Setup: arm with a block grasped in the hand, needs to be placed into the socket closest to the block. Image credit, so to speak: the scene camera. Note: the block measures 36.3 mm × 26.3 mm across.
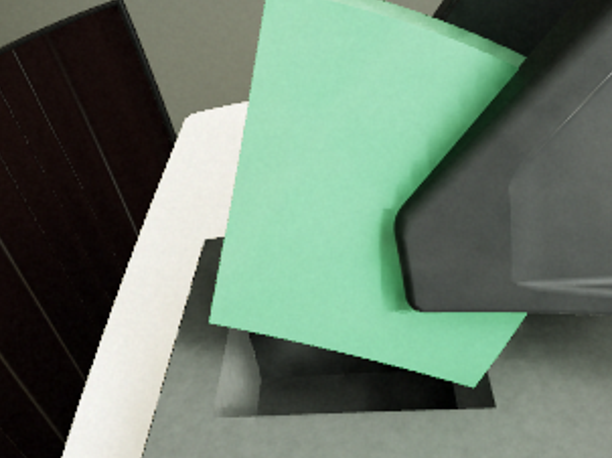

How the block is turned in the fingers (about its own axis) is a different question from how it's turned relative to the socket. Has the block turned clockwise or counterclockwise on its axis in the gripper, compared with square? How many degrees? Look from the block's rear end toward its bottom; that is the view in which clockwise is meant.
Counterclockwise, 0.1°
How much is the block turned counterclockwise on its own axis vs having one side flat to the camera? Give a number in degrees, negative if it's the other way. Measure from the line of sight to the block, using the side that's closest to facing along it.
16.4
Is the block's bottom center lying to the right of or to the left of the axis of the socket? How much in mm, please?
Right, 0.2 mm
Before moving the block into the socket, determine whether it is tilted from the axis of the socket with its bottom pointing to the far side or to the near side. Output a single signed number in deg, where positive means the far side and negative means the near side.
1.0
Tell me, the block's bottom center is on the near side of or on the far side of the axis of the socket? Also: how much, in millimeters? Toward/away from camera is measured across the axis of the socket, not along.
Far side, 0.3 mm
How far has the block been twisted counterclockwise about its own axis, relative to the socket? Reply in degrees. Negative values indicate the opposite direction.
0.8
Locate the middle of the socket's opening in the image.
[350, 337]
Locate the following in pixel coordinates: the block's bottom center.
[346, 290]
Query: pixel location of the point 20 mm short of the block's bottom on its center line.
[393, 167]
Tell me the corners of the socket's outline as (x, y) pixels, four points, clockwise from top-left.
[235, 290], [457, 274], [496, 408], [211, 418]
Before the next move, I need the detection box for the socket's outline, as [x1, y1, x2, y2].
[211, 274, 496, 418]
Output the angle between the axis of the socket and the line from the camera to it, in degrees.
48.1°
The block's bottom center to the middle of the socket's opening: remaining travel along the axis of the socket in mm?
8.8 mm
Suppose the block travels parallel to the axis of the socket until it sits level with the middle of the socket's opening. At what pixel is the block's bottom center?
[351, 336]
